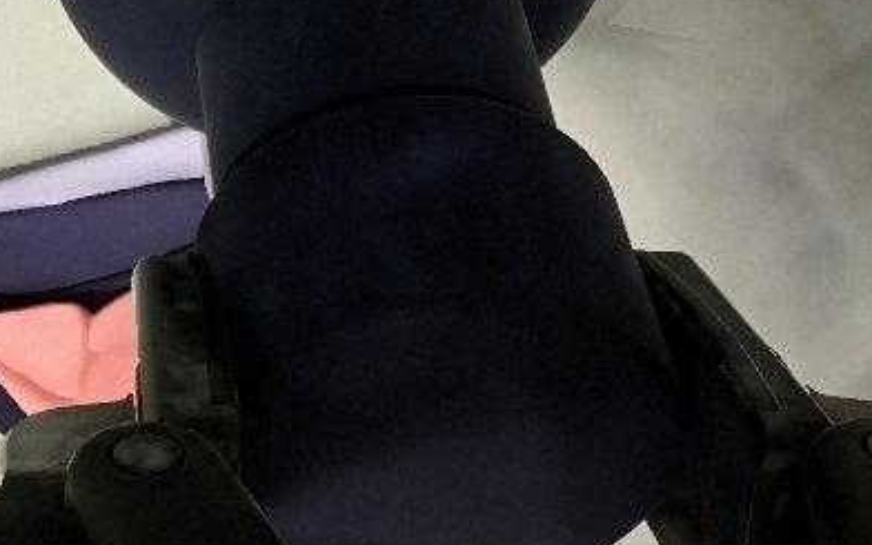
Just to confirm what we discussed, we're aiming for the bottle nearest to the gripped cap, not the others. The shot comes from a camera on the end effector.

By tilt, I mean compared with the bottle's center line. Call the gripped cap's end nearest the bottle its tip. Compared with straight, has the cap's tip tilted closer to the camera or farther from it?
Farther from the camera.

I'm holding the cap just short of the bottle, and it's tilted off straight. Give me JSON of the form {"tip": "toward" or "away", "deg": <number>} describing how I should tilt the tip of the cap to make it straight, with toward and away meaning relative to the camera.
{"tip": "toward", "deg": 10}

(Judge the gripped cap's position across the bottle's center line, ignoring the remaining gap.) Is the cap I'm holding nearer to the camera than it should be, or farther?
It's nearer than it should be.

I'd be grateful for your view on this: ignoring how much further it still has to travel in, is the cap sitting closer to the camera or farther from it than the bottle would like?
closer

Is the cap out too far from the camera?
No
